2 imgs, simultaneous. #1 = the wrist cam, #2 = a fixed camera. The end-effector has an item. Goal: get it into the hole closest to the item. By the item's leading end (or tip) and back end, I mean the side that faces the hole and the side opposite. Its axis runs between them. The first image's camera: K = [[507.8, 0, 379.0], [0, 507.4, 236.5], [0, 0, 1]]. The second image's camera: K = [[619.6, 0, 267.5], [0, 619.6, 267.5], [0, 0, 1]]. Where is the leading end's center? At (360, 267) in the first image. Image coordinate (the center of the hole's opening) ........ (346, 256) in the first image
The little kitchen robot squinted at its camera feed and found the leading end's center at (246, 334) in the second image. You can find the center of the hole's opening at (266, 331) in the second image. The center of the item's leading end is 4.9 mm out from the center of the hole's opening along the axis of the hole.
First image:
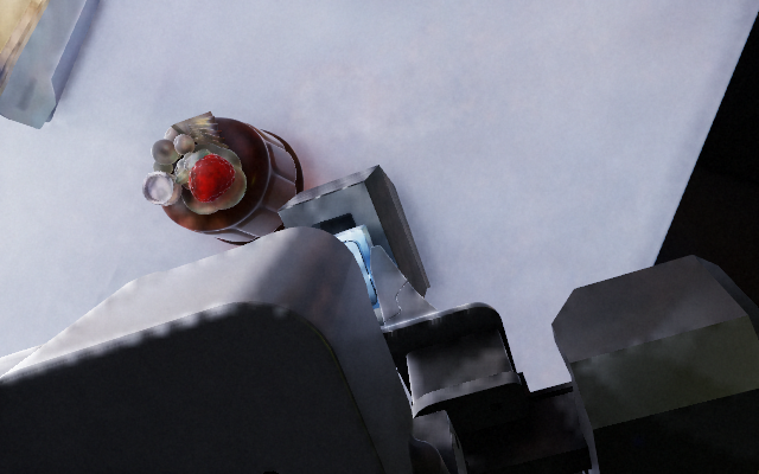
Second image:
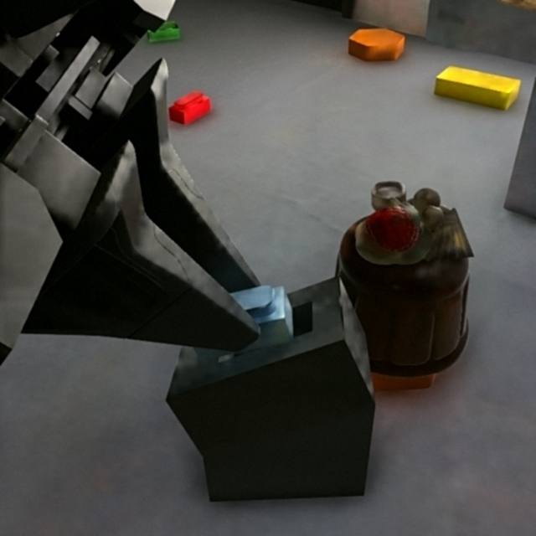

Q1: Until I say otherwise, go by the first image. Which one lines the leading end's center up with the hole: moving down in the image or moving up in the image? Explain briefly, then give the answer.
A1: Leading end at (360, 267), hole at (346, 256)
Gap along the axis ≈ 4.9 mm
Pushed straight in, it lands at (363, 262)
Its miss has a component of 4.7 px down in the image
Scale that way ≈ 2.23 px/mm
Offset = 4.7 / 2.23 = 2.1 mm
Answer: Up
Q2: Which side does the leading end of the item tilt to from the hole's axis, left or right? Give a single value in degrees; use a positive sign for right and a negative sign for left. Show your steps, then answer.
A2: Leading end at (360, 267)
10 mm back along its center line: (356, 273)
If it were straight, that would be at (354, 277)
The difference has a component of 2.2 px right
At about 2.54 px/mm, that's 2.2 / 2.54 = 0.9 mm
Its back end leans asin(0.9 / 10) = 5° that way, so its leading end points left
Answer: -5
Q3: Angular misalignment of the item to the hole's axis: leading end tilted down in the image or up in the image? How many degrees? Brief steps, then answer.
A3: Leading end at (360, 267)
10 mm back along its center line: (356, 273)
If it were straight, that would be at (354, 277)
The difference has a component of 4.4 px up in the image
At about 2.36 px/mm, that's 4.4 / 2.36 = 1.9 mm
Its back end leans asin(1.9 / 10) = 11° that way, so its leading end points down in the image
Answer: Down, 11°
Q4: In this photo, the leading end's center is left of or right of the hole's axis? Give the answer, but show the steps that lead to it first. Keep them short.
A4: Leading end at (360, 267), hole at (346, 256)
Gap along the axis ≈ 4.9 mm
Pushed straight in, it lands at (363, 262)
Its miss has a component of 16.8 px right
Scale that way ≈ 2.37 px/mm
Offset = 16.8 / 2.37 = 7.1 mm
Answer: Right
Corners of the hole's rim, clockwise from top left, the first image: (310, 225), (350, 212), (381, 286), (342, 296)
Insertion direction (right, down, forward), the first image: [0.20, -0.36, 0.91]
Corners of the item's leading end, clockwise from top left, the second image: (202, 327), (292, 308), (293, 341), (198, 361)
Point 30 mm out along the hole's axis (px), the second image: (227, 258)
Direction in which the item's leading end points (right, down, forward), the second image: [0.28, 0.77, 0.57]
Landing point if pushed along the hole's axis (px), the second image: (252, 345)
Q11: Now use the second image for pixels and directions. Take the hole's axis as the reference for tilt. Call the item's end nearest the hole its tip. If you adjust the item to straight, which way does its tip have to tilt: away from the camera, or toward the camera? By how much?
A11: Toward the camera, 11 degrees
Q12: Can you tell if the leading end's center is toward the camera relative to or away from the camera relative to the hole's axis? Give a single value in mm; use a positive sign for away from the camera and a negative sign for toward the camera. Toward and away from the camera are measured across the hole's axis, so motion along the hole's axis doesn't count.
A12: -4.0
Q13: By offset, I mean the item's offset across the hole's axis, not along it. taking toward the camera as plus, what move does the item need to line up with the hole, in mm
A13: -4.0 mm
